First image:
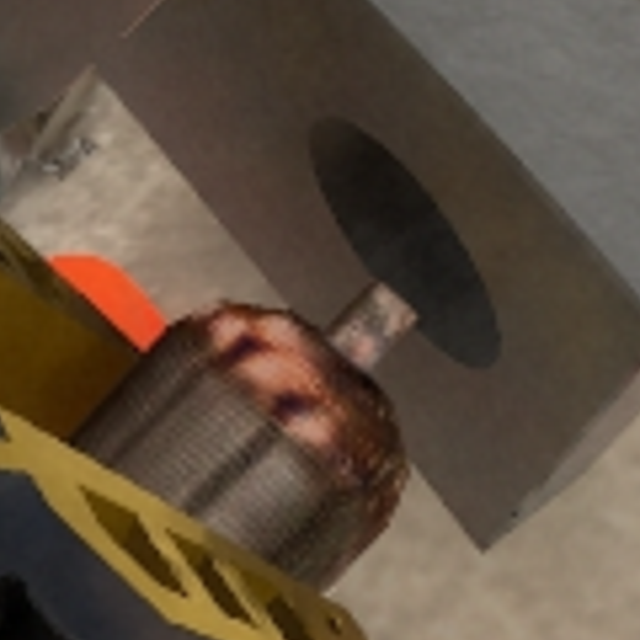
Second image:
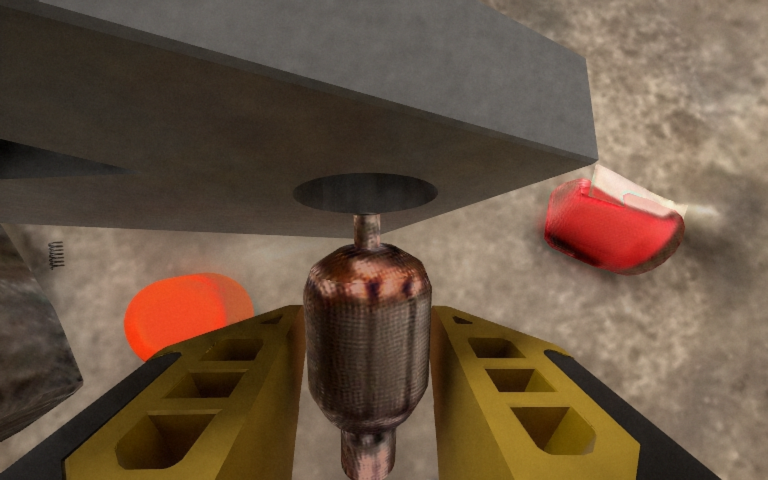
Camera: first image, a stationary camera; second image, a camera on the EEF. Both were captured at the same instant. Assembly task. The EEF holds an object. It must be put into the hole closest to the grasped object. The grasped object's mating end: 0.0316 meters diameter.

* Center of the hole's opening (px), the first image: (400, 244)
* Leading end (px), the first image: (396, 295)
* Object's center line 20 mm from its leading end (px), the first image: (278, 423)
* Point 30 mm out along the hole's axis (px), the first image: (179, 400)
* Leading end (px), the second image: (366, 213)
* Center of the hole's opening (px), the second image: (366, 197)
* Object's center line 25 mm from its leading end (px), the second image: (367, 303)
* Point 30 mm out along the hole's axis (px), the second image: (368, 327)
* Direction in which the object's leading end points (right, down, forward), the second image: [0.01, -0.98, -0.21]
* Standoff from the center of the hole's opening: 2 mm
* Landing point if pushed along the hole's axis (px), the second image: (366, 205)
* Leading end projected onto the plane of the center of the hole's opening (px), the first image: (412, 284)
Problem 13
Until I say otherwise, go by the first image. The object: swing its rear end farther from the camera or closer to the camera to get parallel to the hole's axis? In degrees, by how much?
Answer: 16° closer
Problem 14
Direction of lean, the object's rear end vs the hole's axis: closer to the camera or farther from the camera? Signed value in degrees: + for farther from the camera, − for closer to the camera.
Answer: 16
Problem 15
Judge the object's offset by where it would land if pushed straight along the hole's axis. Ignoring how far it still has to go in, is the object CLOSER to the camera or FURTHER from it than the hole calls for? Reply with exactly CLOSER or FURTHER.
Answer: FURTHER
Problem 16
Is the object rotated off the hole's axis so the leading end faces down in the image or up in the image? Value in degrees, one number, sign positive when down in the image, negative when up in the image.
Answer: -12
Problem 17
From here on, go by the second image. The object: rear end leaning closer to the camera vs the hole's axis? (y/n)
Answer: No
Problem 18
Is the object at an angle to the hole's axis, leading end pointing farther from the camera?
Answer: No
